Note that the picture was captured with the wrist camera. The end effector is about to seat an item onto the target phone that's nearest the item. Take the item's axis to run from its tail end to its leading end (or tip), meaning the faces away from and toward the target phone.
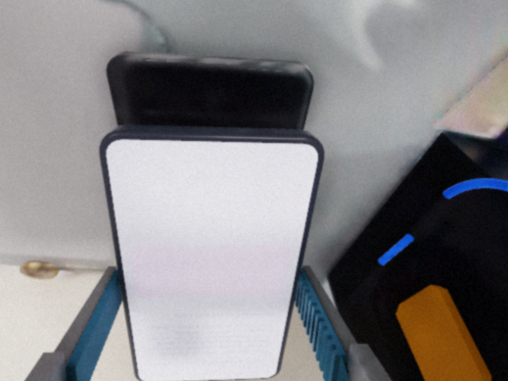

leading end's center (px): x=211, y=274
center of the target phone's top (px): x=211, y=216
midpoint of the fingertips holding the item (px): x=211, y=282
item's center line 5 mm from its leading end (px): x=211, y=283
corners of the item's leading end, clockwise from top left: x=101, y=122, x=323, y=129, x=276, y=365, x=138, y=370
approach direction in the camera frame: [-0.05, -0.61, 0.79]
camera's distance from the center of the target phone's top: 17.0 cm
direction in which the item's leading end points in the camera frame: [-0.06, -0.44, 0.90]
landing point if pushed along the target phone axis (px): x=211, y=221
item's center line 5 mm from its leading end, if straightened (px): x=211, y=284
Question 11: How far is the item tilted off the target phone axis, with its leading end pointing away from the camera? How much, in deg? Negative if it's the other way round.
+12
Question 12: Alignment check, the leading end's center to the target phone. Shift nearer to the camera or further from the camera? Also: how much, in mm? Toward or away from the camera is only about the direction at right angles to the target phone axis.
nearer, 4 mm
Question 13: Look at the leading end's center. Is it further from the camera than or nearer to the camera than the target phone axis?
further
